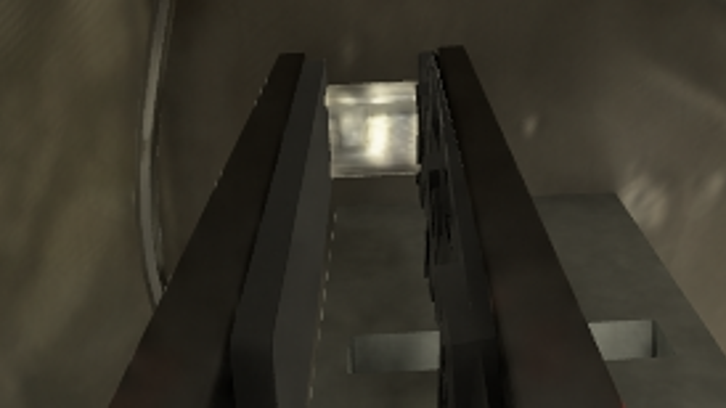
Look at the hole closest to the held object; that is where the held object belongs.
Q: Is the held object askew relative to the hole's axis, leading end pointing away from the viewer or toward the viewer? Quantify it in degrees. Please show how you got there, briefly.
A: Leading end at [376, 168]
10 mm back along its center line: [373, 107]
If it were straight, that would be at [372, 104]
The difference has a component of 3.2 px toward the viewer
At about 2.75 px/mm, that's 3.2 / 2.75 = 1.2 mm
Its back end leans asin(1.2 / 10) = 7° that way, so its leading end points away from the viewer
Answer: 7 deg away

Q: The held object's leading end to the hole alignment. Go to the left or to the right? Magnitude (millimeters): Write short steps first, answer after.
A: Leading end at [376, 168], hole at [408, 351]
Gap along the axis ≈ 30.3 mm
Pushed straight in, it lands at [387, 354]
Its miss has a component of 21.1 px to the left
Scale that way ≈ 6.5 px/mm
Offset = 21.1 / 6.5 = 3.2 mm
Answer: 3.2 mm right

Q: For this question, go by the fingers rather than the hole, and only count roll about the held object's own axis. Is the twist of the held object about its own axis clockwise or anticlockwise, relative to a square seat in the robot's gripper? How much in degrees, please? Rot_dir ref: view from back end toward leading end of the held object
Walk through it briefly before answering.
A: Across its leading end, its midline runs from [322, 171] to [429, 165]
Square in the fingers, that would run from [322, 171] to [429, 166]
So it's rolled about 1° anticlockwise
Answer: 1 deg anticlockwise
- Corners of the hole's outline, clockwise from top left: [349, 336], [465, 329], [472, 367], [346, 374]
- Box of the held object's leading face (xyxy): [321, 156, 431, 181]
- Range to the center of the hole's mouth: 11.7 cm
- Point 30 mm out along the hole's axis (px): [398, 167]
